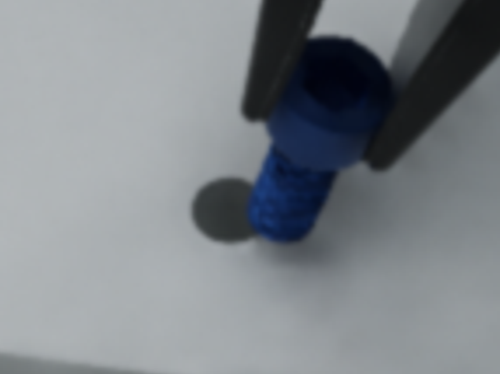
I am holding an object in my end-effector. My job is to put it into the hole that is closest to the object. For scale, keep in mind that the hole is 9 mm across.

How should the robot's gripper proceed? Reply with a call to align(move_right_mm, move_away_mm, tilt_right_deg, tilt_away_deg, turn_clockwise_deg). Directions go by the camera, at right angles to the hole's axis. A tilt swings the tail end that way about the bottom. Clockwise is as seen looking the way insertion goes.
align(-5.8, 2.2, -10, 2, 0)
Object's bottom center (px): (280, 215)
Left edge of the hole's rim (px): (191, 208)
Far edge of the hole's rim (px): (232, 177)
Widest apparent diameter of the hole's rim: 77 px
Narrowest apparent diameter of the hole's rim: 64 px
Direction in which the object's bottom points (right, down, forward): [-0.23, 0.56, 0.79]
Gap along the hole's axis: 2.6 mm
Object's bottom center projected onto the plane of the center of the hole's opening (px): (279, 227)
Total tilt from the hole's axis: 11°
